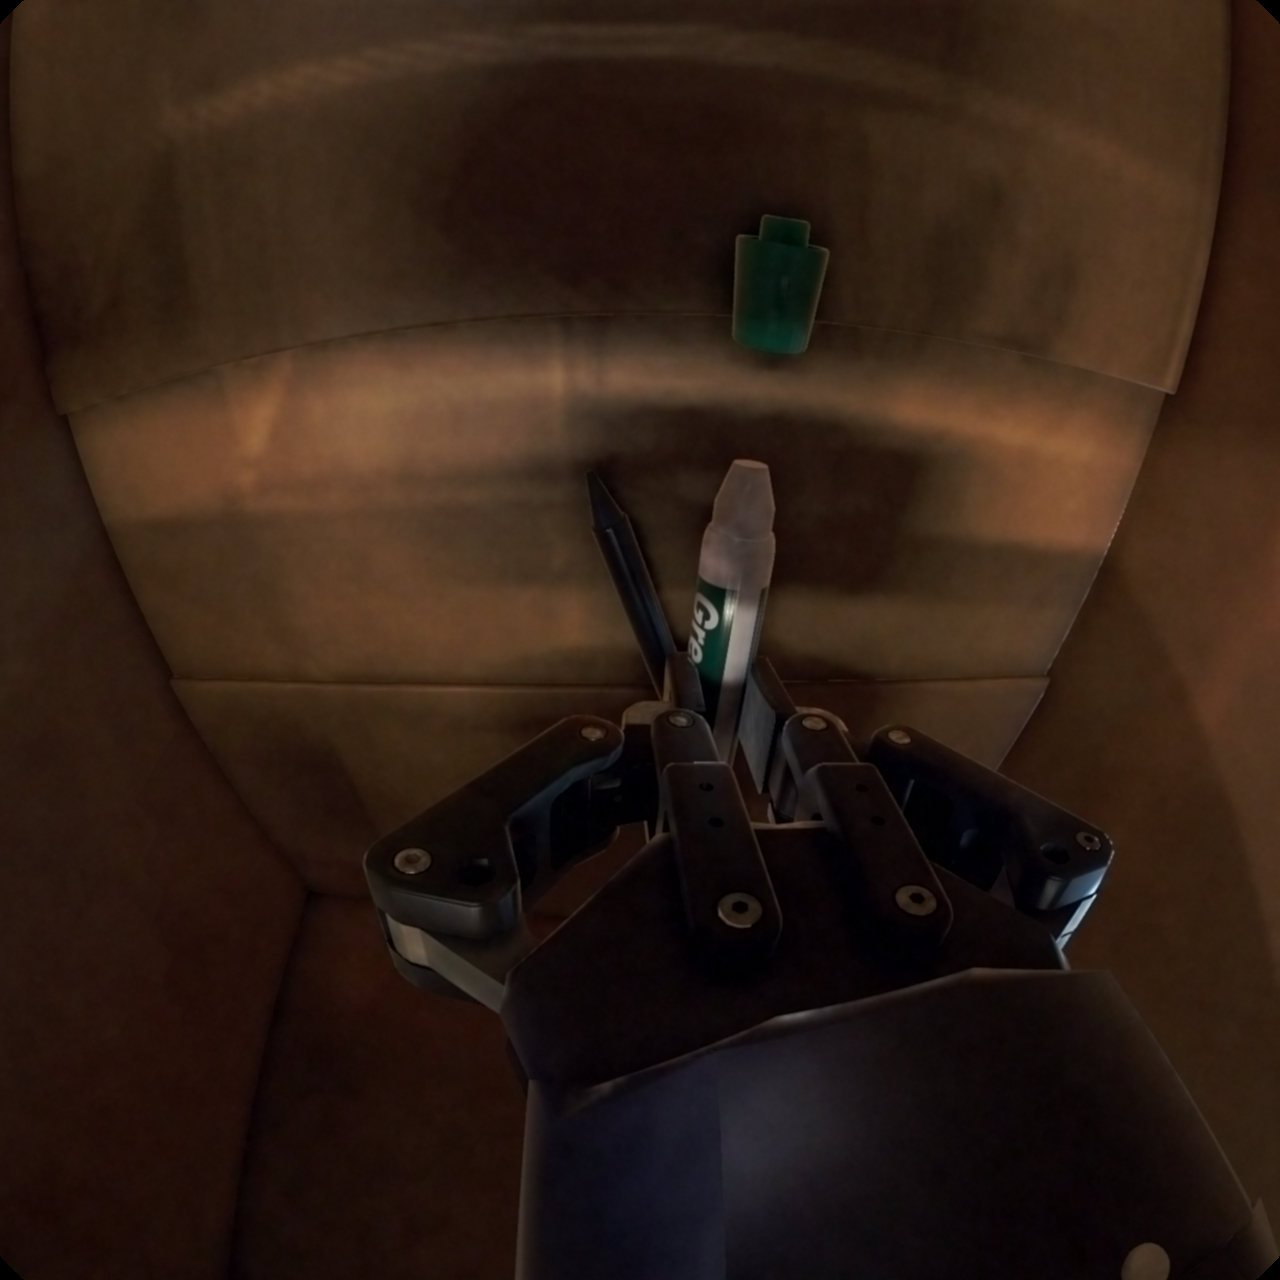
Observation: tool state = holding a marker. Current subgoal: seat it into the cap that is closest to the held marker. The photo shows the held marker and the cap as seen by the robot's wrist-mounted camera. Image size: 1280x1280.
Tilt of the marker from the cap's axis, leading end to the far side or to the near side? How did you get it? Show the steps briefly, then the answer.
Leading end at (750, 463)
50 mm back along its center line: (722, 650)
If it were straight, that would be at (721, 627)
The difference has a component of 25.8 px to the near side
At about 2.38 px/mm, that's 25.8 / 2.38 = 10.8 mm
Its back end leans asin(10.8 / 50) = 12° that way, so its leading end points to the far side
Answer: Far side

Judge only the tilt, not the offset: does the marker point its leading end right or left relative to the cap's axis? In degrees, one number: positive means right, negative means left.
-1

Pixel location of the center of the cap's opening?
(769, 343)

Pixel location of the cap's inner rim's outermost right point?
(802, 349)

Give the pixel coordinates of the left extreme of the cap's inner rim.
(735, 337)

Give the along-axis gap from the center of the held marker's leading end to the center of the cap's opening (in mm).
28.7 mm

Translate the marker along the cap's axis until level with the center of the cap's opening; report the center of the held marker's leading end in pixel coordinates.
(769, 345)

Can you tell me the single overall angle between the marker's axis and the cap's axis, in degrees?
13 deg
